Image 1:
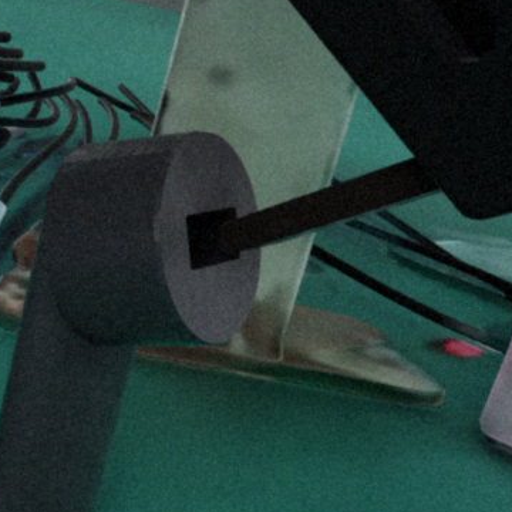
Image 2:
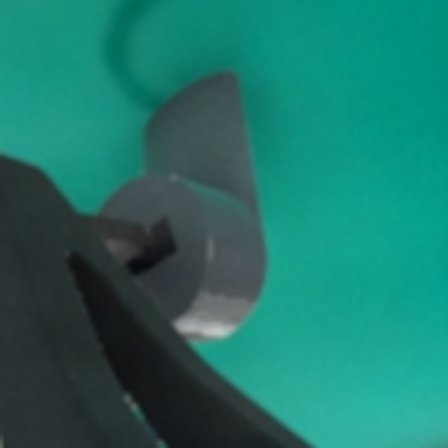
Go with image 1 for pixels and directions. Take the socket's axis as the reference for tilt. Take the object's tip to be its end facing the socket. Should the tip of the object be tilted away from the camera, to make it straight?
No
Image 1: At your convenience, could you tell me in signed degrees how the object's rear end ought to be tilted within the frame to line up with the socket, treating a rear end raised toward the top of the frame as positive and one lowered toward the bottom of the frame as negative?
-11.5°
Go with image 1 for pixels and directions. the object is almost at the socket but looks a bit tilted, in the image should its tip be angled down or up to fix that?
its tip should be angled up.
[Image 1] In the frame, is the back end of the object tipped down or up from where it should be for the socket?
up
